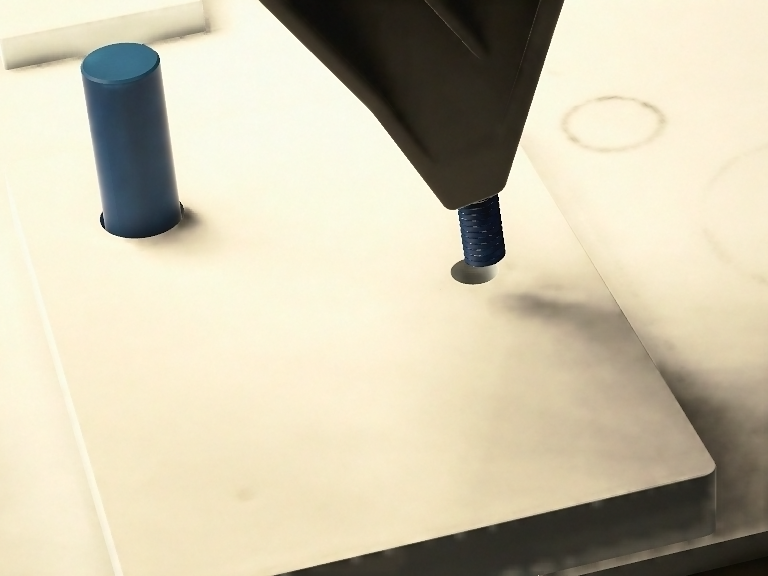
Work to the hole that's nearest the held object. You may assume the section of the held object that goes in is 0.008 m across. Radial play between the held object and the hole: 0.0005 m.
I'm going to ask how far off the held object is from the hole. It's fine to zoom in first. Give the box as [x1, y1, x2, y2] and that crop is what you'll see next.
[370, 190, 550, 370]
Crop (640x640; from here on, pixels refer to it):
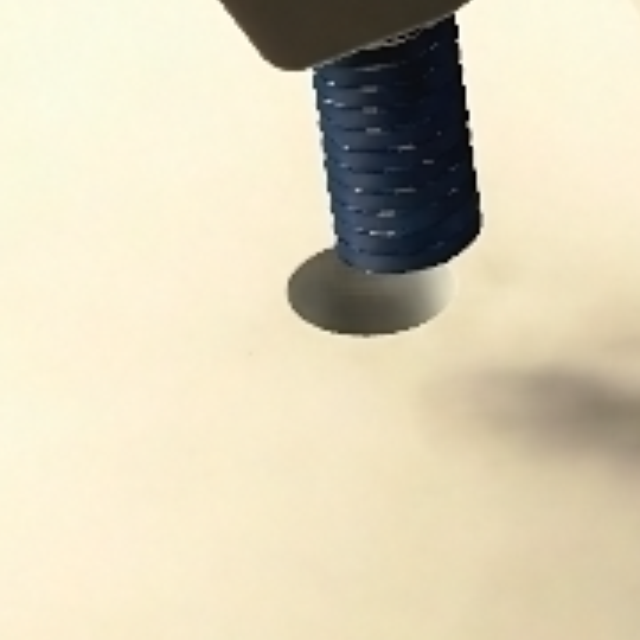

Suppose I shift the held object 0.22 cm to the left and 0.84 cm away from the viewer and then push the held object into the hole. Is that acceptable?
No. Tilt the held object's top 3.4° to the right, pivoting on its leading end. Then make that move, and guide it straight in.
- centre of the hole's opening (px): [371, 285]
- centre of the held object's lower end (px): [409, 235]
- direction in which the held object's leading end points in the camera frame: [0.13, 0.83, 0.54]
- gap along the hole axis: 0.89 cm
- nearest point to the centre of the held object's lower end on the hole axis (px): [362, 152]
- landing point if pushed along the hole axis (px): [417, 370]
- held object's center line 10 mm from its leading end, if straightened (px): [399, 80]
